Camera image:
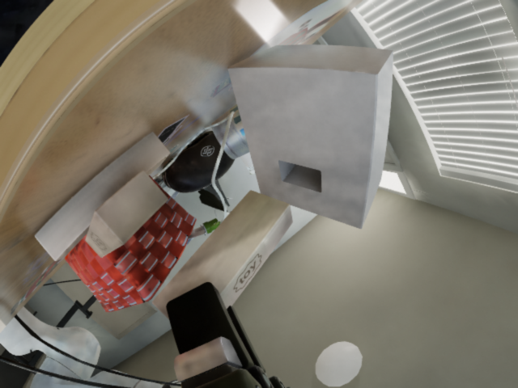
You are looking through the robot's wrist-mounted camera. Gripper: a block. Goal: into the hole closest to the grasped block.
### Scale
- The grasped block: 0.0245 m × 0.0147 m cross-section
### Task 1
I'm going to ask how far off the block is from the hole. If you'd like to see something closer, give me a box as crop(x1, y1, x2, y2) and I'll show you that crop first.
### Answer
crop(170, 130, 370, 330)
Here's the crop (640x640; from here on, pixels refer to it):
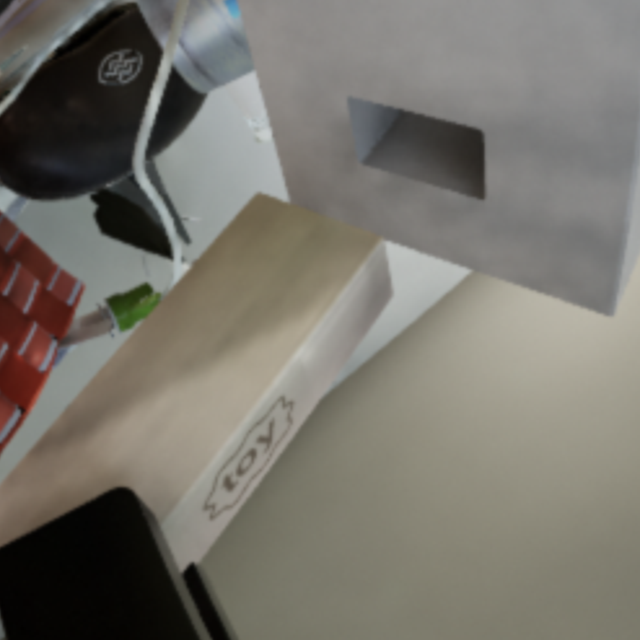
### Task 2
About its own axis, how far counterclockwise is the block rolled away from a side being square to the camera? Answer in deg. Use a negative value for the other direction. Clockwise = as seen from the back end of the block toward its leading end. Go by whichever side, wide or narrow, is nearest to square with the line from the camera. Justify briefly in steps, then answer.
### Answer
Across its leading end, its midline runs from [266, 219] to [391, 266]
Square to the camera, that would run from [267, 195] to [385, 288]
So it's rolled about 32° counterclockwise
Final answer: 32
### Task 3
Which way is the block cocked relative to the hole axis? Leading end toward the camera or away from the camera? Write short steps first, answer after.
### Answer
Leading end at [326, 242]
30 mm back along its center line: [215, 381]
If it were straight, that would be at [217, 380]
The difference has a component of 2.1 px away from the camera
At about 2.17 px/mm, that's 2.1 / 2.17 = 1.0 mm
Its back end leans asin(1.0 / 30) = 2° that way, so its leading end points toward the camera
Final answer: toward
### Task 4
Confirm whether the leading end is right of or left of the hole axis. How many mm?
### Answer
2.4 mm left
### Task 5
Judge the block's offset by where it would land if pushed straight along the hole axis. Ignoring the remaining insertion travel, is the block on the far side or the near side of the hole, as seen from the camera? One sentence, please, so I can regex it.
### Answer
It is on the far side.
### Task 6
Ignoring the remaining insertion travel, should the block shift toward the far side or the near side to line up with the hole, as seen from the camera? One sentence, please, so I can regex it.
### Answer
It should shift toward the near side.
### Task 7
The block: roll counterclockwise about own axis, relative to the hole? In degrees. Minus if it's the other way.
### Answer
0
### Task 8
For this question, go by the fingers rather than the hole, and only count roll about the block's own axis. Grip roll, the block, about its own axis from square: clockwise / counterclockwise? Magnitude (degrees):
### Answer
5 deg clockwise
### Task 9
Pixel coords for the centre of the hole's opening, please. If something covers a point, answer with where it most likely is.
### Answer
[416, 147]
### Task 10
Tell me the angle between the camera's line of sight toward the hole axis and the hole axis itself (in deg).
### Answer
49
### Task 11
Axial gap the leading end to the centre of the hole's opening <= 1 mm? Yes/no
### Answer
no
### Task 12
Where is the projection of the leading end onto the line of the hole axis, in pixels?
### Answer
[356, 226]
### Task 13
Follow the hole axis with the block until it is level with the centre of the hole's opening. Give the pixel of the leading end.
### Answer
[385, 166]
